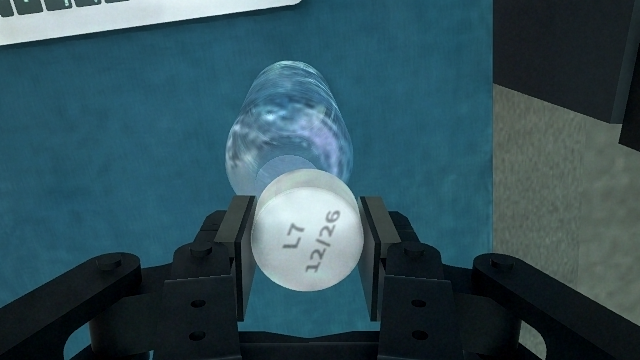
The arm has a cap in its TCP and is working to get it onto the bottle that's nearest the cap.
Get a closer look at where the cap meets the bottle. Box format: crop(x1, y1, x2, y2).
crop(220, 90, 430, 300)
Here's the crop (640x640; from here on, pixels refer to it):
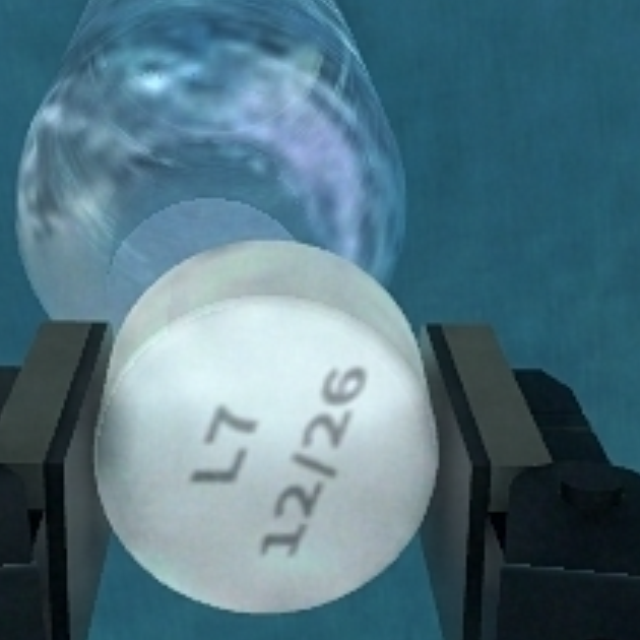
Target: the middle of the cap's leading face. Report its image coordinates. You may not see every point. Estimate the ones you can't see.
(266, 390)
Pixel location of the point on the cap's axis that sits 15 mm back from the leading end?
(267, 450)
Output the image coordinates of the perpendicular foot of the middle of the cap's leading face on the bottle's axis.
(211, 416)
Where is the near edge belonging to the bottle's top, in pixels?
(205, 198)
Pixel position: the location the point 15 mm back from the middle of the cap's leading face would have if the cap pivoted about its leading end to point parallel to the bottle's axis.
(272, 454)
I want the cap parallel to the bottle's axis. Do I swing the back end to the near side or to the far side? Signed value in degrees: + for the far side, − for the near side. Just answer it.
1.4
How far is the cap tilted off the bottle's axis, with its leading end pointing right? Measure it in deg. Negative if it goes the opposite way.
1.5
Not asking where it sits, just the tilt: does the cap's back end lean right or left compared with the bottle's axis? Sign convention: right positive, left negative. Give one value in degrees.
-1.5
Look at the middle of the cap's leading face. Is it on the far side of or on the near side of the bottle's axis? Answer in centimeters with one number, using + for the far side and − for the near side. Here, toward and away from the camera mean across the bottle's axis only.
-0.25
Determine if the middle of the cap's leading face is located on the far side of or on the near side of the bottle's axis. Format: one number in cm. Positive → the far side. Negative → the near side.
-0.25
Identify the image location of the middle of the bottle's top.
(210, 300)
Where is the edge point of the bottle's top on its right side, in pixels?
(316, 294)
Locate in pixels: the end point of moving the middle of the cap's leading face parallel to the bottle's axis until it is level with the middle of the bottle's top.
(255, 278)
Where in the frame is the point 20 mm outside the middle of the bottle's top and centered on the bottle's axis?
(211, 360)
